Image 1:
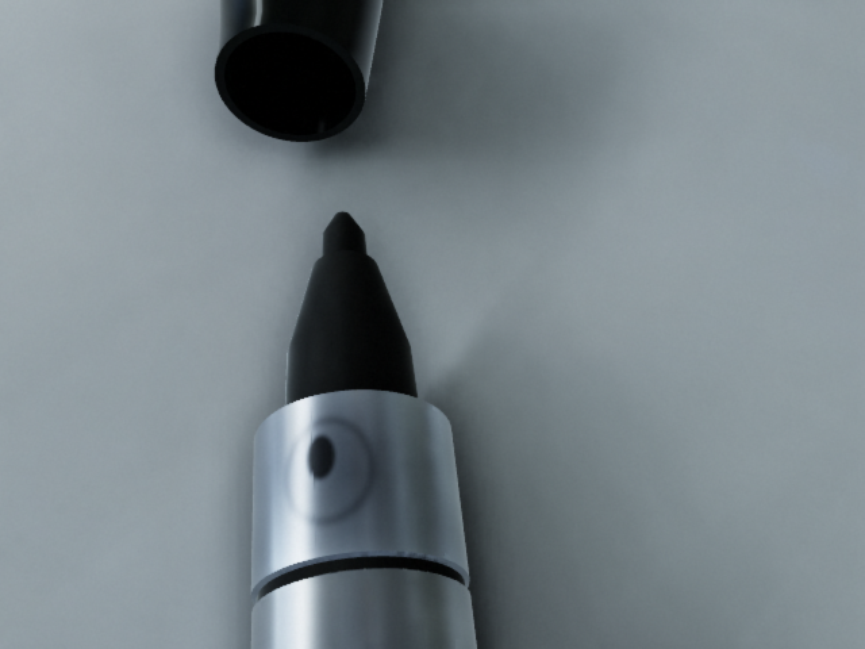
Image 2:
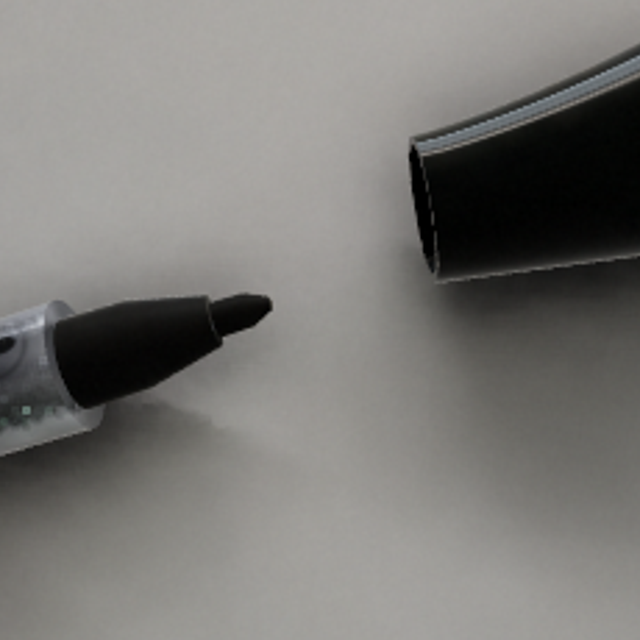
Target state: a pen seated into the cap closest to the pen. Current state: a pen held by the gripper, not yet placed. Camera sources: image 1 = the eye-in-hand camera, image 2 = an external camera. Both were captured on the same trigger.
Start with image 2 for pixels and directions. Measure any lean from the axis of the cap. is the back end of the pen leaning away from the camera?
no

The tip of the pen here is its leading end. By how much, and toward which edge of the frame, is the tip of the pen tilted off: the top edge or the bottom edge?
7° toward the top edge

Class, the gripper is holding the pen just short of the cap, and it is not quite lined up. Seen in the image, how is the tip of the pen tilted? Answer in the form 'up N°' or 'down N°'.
up 7°

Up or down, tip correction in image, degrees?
Down 7°

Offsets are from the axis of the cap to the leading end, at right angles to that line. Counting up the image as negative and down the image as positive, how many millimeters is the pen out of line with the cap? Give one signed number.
+6.7 mm

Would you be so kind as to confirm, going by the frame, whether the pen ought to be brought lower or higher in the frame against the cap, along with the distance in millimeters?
Higher, 6.7 mm

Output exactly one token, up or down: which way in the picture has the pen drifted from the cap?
down

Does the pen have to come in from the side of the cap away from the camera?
No

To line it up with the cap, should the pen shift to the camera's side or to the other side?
the other side

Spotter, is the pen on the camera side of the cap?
Yes
